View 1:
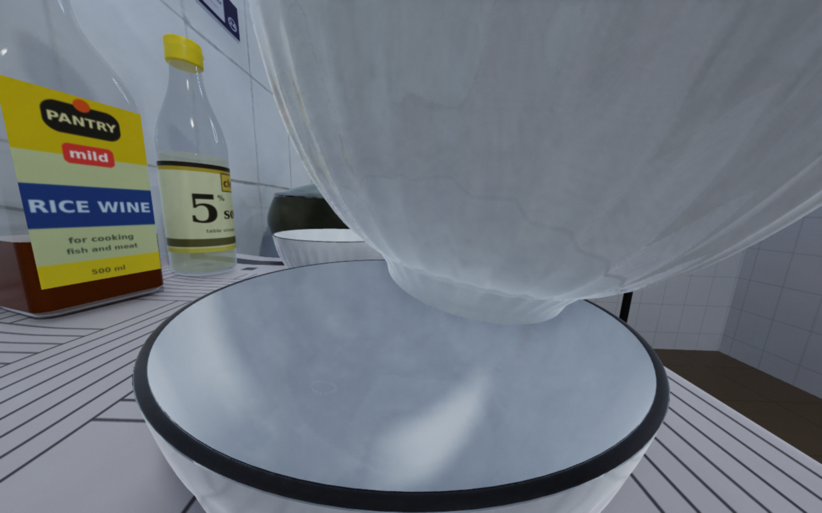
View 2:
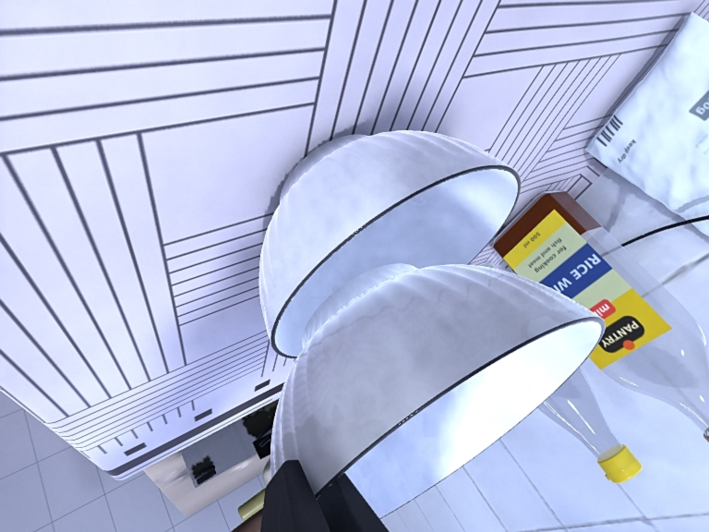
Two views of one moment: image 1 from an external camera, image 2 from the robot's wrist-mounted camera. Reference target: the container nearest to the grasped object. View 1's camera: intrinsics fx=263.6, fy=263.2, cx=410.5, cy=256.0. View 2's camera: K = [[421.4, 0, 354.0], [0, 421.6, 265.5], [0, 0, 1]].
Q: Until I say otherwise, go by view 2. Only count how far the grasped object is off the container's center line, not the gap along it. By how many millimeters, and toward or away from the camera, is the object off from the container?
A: 6 mm toward the camera.
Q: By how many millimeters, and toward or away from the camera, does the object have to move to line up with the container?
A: 6 mm away from the camera.
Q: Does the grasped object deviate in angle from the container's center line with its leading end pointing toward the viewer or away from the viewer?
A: Away
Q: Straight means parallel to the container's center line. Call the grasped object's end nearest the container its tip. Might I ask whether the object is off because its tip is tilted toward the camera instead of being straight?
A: No
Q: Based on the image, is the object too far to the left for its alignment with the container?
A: Yes
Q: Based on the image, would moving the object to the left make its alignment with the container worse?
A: Yes
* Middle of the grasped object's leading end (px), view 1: (471, 273)
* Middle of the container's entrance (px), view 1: (407, 296)
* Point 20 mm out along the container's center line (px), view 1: (409, 231)
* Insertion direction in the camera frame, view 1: [-0.04, 0.98, 0.18]
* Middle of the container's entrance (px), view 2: (401, 276)
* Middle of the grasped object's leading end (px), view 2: (365, 315)
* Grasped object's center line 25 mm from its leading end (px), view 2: (401, 367)
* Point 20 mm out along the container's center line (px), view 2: (430, 316)
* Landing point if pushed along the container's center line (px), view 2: (356, 302)
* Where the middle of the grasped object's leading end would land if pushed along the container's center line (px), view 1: (469, 292)
